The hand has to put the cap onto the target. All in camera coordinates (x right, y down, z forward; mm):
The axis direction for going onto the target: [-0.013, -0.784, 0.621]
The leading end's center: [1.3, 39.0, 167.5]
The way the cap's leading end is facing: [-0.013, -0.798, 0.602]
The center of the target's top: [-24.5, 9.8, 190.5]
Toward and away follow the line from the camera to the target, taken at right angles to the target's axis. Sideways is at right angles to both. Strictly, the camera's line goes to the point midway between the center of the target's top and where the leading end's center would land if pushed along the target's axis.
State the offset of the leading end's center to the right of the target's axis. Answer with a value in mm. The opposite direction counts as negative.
25

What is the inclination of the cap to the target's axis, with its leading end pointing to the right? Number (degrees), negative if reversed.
-0.1

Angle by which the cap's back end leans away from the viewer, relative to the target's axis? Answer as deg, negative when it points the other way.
1.4
